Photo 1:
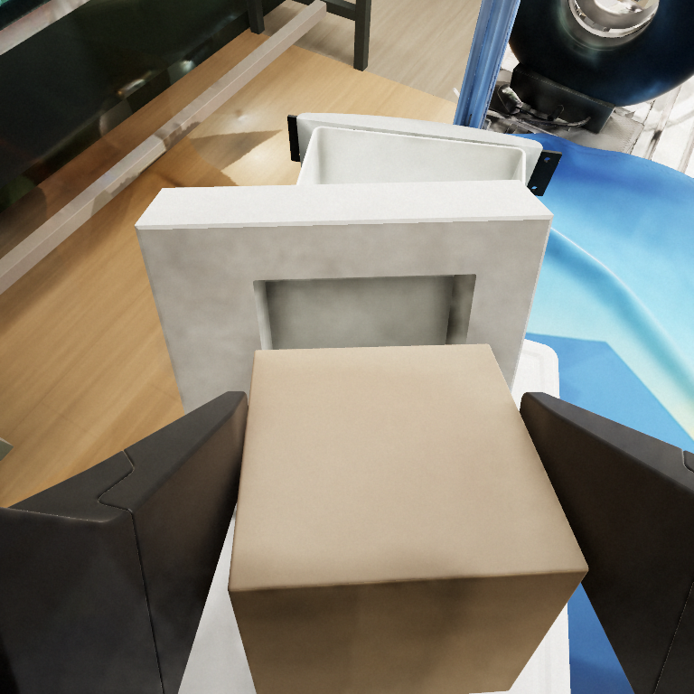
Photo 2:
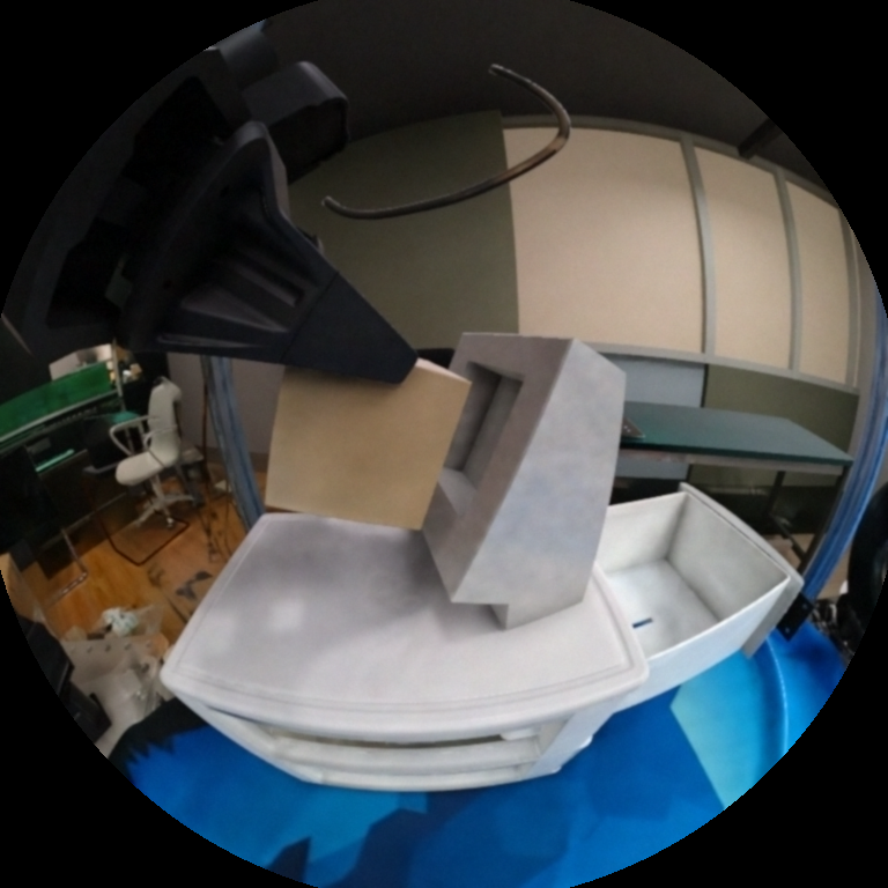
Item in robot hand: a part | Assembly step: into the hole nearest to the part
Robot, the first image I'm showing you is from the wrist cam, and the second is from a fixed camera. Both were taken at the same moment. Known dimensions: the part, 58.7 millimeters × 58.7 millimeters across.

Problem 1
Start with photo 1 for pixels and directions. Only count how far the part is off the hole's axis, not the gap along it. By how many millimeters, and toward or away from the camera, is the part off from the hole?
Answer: 8.3 mm away from the camera.
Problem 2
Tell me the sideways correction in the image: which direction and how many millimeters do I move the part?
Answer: Right, 0.8 mm
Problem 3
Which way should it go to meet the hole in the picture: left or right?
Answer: Right
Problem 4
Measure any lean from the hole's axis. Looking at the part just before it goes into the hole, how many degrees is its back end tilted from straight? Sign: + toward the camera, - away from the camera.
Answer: -4°
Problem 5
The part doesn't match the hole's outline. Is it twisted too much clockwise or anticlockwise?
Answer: clockwise
